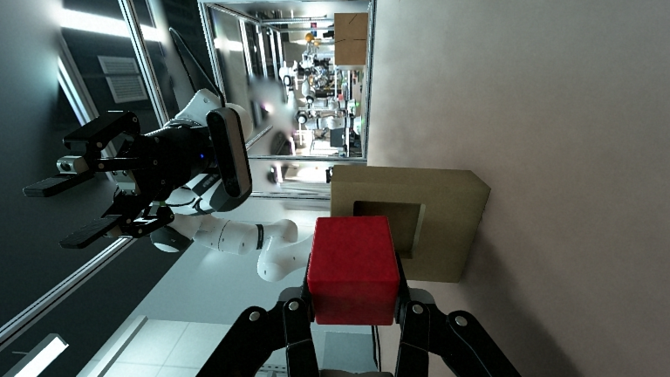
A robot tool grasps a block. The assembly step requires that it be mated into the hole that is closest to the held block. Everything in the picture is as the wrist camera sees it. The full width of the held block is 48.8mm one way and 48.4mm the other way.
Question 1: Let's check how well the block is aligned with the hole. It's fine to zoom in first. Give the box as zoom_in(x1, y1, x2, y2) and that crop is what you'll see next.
zoom_in(240, 117, 500, 377)
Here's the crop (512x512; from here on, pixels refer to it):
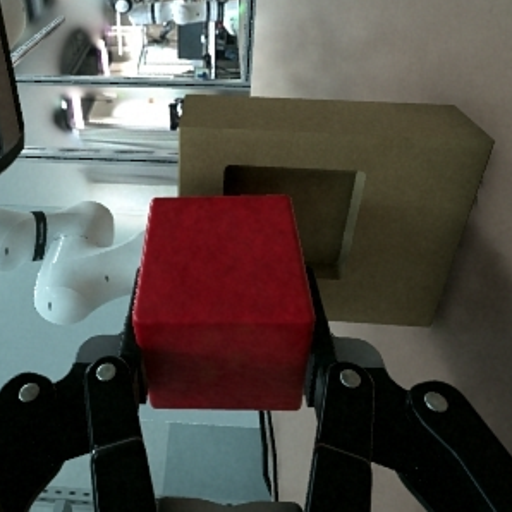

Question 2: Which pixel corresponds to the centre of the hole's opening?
(287, 225)

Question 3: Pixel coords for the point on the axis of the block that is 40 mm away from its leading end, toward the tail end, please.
(223, 340)

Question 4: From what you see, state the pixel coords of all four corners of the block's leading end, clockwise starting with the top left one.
(150, 194), (290, 192), (282, 283), (163, 284)

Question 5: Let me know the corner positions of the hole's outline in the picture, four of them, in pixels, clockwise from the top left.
(224, 164), (367, 171), (343, 280), (218, 272)

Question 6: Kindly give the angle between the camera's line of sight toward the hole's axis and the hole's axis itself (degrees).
37°

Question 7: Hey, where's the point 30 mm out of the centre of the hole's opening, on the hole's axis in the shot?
(298, 280)

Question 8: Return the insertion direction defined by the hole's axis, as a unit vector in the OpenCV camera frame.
[0.07, -0.45, 0.89]

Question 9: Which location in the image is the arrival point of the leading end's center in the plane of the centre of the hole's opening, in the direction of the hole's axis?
(221, 226)

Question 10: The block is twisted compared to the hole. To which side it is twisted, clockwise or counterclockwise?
Counterclockwise

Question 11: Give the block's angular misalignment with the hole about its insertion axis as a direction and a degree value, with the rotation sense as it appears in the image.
anticlockwise 4 deg

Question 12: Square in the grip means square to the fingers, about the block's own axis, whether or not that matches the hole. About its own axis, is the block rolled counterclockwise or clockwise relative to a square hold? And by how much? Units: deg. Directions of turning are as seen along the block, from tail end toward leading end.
Counterclockwise, 1°

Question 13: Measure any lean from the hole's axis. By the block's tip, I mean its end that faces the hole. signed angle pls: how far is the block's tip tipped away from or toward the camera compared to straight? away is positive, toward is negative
-9°

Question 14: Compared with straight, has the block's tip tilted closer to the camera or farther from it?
Closer to the camera.
